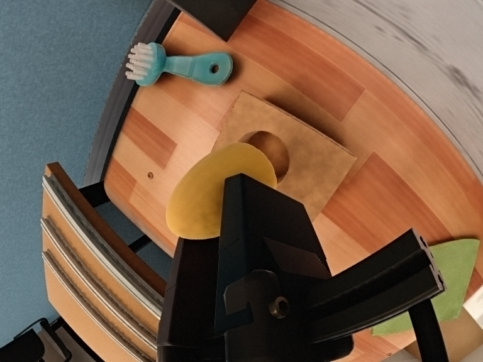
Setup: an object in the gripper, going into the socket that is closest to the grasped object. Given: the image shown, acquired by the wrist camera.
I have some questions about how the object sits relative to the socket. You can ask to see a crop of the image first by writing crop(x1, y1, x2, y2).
crop(130, 80, 320, 270)
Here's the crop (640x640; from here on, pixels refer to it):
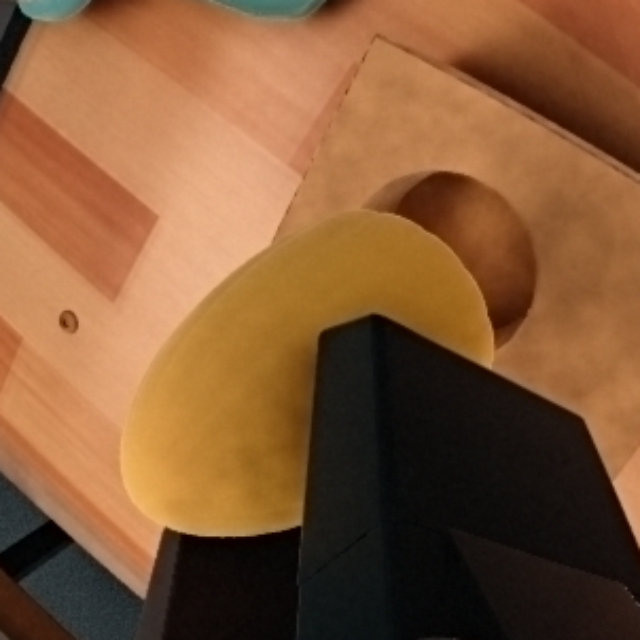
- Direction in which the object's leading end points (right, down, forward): [0.47, -0.32, 0.82]
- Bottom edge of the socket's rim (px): [434, 367]
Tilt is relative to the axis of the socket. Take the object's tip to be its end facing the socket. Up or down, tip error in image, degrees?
Up 6°
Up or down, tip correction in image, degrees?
Down 6°
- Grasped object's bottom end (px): [375, 334]
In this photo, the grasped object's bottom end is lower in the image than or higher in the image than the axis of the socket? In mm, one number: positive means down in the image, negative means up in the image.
+3
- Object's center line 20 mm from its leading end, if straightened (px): [315, 378]
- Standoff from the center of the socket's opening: 32 mm
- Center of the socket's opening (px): [436, 270]
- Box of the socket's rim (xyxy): [342, 170, 536, 366]
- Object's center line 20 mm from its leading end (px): [286, 393]
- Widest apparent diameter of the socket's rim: 200 px
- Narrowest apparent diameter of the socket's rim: 190 px
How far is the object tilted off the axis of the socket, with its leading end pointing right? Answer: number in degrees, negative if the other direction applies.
+10
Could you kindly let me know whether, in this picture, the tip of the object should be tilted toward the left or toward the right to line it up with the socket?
The tip should be tilted toward the left.
